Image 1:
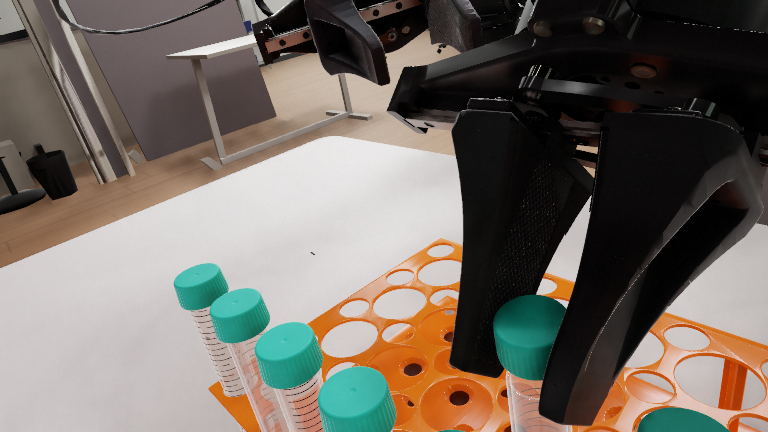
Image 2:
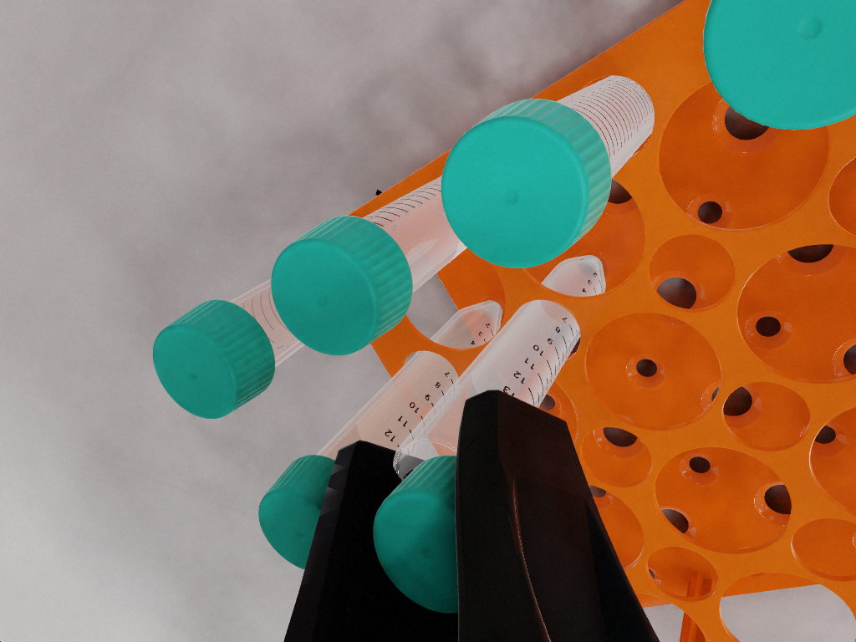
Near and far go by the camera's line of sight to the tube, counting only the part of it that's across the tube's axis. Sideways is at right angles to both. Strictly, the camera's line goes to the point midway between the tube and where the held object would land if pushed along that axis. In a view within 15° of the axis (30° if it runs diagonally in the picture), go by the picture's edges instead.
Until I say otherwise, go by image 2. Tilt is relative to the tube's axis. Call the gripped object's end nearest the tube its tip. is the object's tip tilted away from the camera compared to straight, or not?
yes
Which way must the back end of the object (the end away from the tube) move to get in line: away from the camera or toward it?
Away from the camera
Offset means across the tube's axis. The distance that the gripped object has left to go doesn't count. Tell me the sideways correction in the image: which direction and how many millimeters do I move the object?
Left, 7 mm
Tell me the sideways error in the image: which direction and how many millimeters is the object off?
Right, 7 mm
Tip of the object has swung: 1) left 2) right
2
